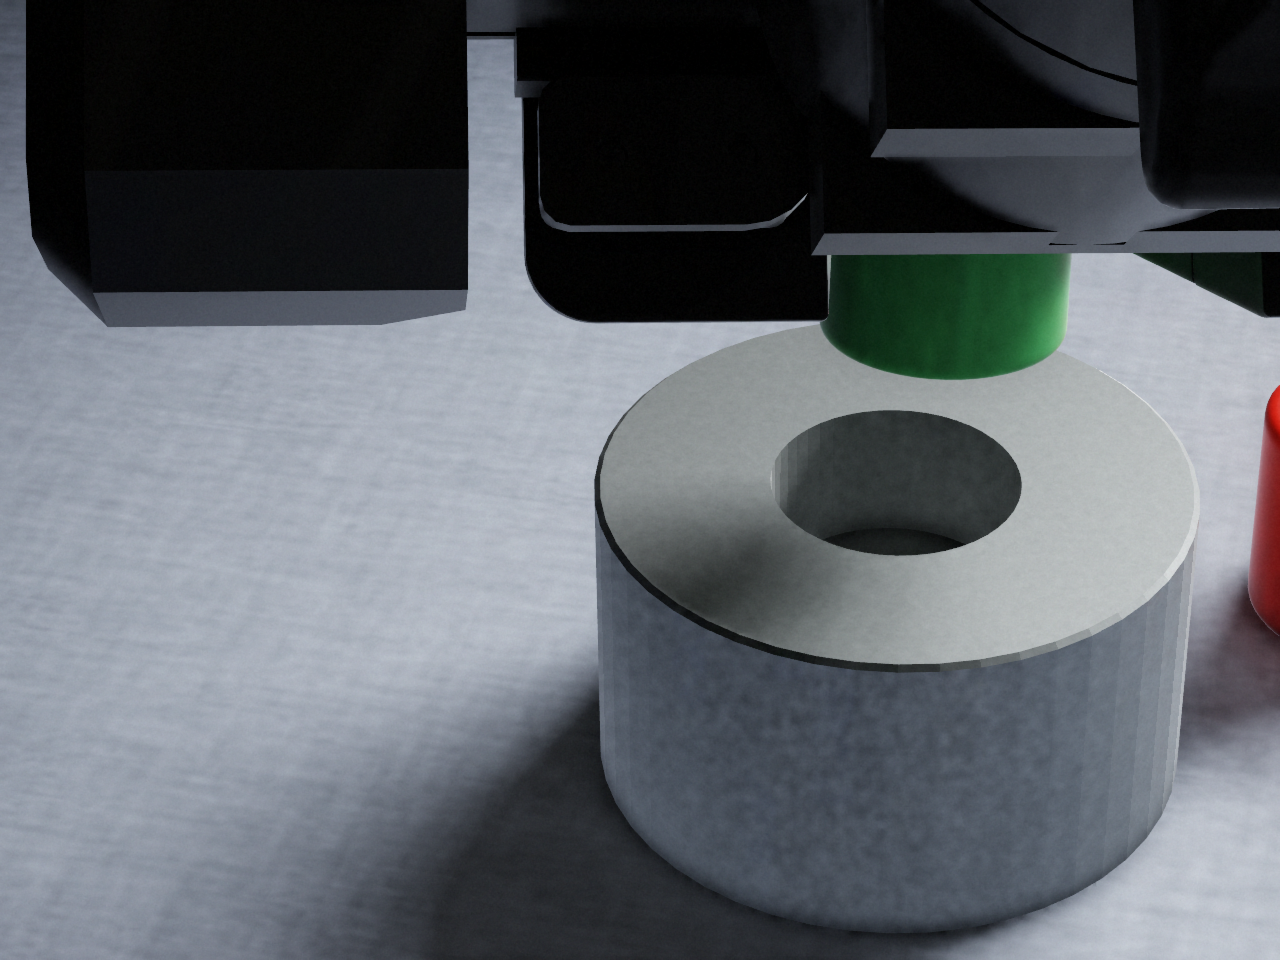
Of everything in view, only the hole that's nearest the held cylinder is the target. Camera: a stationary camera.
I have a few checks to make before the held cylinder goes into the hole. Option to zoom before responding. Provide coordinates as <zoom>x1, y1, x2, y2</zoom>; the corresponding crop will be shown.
<zoom>610, 10, 1280, 680</zoom>
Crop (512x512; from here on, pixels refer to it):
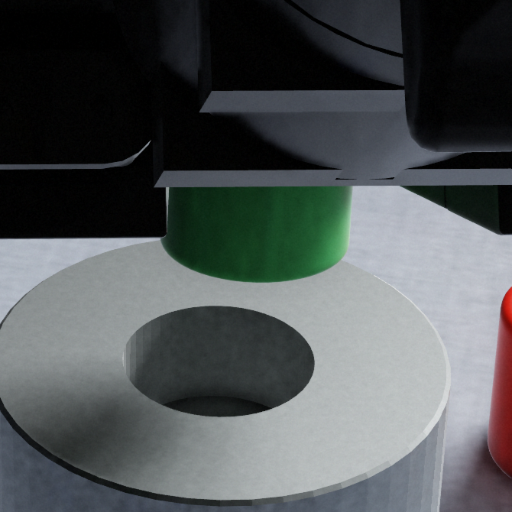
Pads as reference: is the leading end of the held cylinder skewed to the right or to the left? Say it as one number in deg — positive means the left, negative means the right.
-1
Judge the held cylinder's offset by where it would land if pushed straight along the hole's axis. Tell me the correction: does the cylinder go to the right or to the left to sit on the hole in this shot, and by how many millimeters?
To the left, 4.7 millimeters
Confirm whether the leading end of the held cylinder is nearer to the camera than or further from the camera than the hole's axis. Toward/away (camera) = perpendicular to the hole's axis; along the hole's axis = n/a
Further
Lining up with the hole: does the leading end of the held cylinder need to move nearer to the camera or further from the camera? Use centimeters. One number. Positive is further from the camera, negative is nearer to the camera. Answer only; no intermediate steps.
-0.14
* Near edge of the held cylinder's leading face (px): (253, 286)
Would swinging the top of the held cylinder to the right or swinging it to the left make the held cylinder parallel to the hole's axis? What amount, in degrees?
0°
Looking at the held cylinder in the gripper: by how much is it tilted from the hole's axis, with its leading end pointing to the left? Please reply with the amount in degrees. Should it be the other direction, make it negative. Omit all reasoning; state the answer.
0
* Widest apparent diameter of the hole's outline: 192 px
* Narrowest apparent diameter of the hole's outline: 111 px
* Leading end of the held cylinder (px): (253, 246)
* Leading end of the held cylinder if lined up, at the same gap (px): (222, 250)
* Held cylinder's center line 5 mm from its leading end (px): (255, 215)
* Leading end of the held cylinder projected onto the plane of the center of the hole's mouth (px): (249, 355)
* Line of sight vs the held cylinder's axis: 66°
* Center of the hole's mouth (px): (218, 359)
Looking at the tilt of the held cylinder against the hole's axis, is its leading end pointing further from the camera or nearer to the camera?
Nearer
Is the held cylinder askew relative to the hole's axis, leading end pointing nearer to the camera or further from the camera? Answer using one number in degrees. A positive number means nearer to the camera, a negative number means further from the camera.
9
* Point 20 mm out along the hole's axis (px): (222, 251)
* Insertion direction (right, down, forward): [0.01, 0.81, 0.58]
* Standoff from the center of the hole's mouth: 2.02 cm
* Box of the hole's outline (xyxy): [122, 305, 314, 416]
